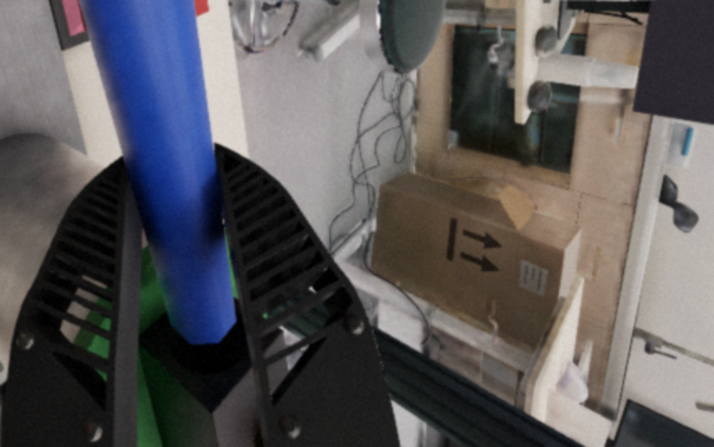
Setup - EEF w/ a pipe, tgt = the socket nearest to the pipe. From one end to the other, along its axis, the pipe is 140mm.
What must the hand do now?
Swing the pipe's tail end 15° to the far side, pivoting on its leading end. Move the pipe 2.4 mm to the far side. Then slide it straight in.
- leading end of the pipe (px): (202, 311)
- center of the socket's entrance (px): (207, 334)
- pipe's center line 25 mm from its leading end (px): (194, 270)
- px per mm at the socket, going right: 2.8
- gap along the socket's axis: 13.7 mm
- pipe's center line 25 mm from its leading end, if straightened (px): (192, 253)
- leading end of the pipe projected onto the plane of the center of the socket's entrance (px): (208, 340)
